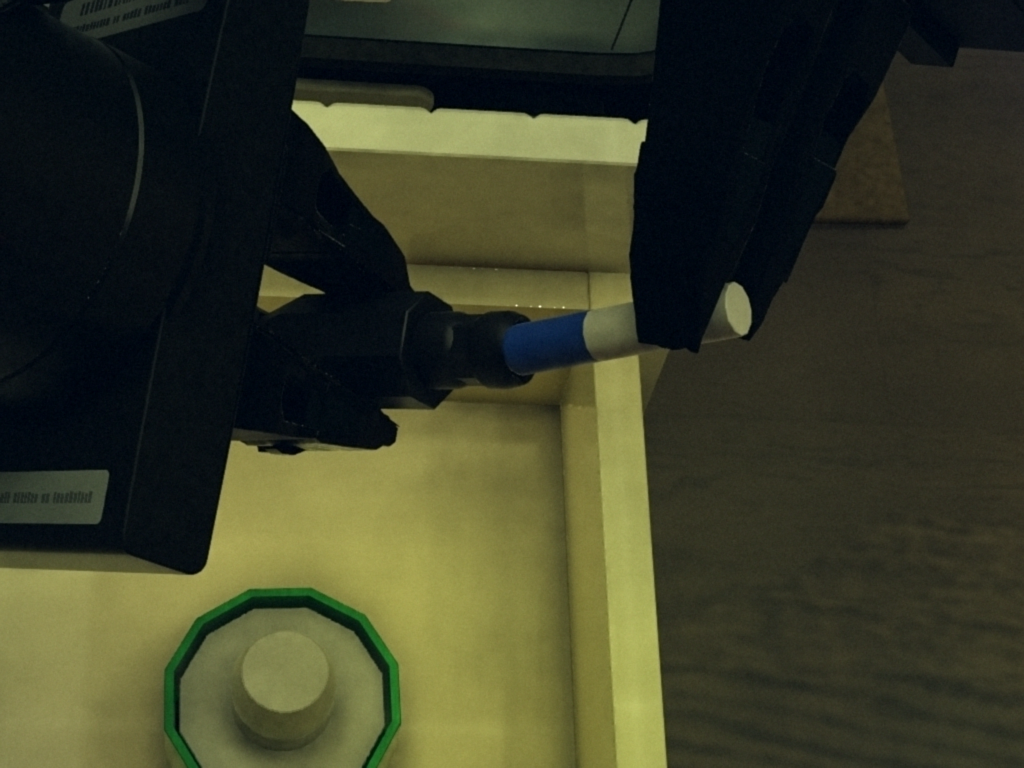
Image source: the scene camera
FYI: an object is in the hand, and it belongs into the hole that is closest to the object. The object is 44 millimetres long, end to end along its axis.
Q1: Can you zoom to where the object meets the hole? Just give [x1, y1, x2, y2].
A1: [430, 200, 710, 480]
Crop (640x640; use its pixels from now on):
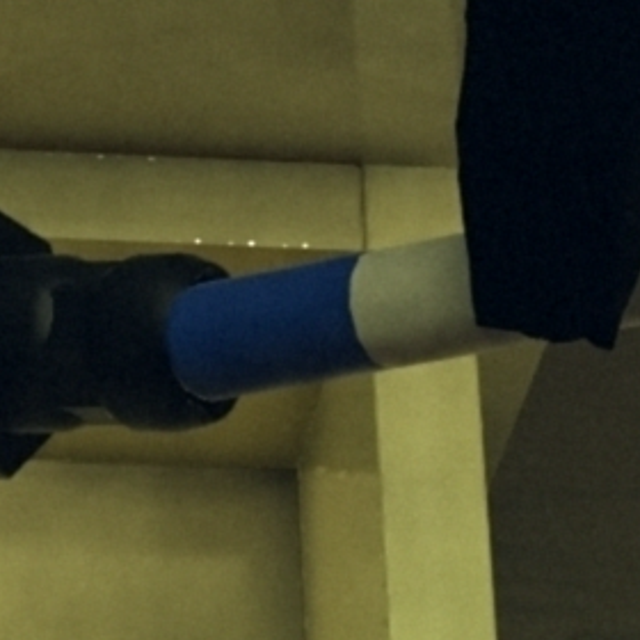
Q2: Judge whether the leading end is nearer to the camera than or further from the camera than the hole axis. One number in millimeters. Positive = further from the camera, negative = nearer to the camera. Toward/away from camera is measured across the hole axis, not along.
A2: -7.2
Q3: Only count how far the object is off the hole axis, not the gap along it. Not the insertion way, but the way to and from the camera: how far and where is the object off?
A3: 7.2 mm too close to the camera
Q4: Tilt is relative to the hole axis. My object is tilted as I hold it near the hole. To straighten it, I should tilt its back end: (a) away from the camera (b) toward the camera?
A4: a
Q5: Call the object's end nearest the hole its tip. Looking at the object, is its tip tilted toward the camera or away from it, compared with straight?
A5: away
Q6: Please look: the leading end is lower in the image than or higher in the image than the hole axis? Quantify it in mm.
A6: 0.1 mm lower
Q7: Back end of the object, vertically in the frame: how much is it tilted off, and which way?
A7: 9°, up
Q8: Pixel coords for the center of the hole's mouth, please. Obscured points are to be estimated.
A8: (212, 343)
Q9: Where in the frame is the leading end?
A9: (192, 345)
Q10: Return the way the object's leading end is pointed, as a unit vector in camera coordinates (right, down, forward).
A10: [-0.82, 0.14, 0.55]
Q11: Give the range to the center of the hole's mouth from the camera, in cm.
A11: 35.2 cm
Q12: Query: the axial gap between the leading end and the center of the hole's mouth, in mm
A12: 2.4
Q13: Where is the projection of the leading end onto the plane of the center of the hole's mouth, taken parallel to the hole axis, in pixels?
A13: (165, 345)
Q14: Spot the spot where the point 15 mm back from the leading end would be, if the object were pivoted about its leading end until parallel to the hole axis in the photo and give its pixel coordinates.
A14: (368, 344)
